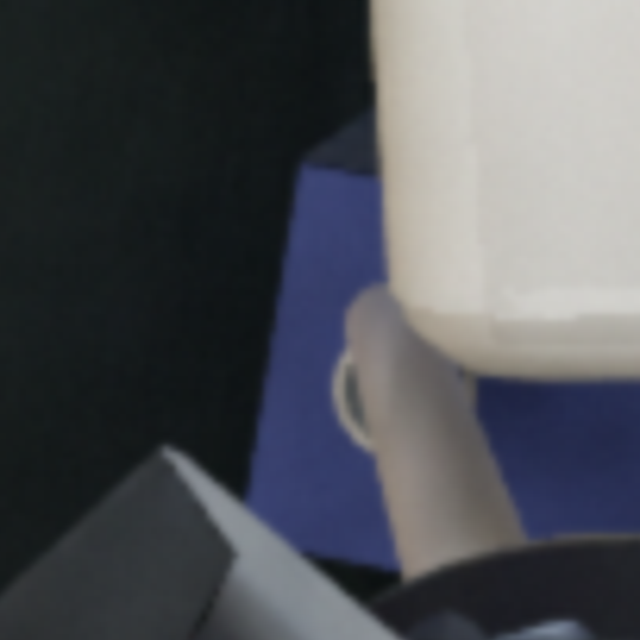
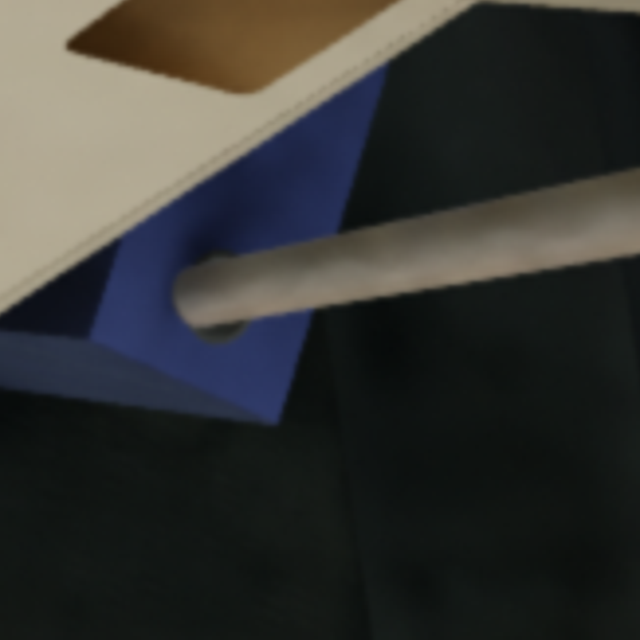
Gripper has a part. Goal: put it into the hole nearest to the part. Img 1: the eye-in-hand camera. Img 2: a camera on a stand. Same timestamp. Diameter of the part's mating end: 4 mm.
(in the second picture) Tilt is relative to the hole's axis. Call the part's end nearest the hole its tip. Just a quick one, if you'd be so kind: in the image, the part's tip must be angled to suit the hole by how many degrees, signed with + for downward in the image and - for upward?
-11°
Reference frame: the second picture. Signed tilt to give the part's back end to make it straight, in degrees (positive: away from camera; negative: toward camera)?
-6°
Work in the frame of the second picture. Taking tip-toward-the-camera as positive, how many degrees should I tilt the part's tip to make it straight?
-6 degrees
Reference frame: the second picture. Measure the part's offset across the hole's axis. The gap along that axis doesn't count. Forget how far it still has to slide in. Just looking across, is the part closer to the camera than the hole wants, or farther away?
closer
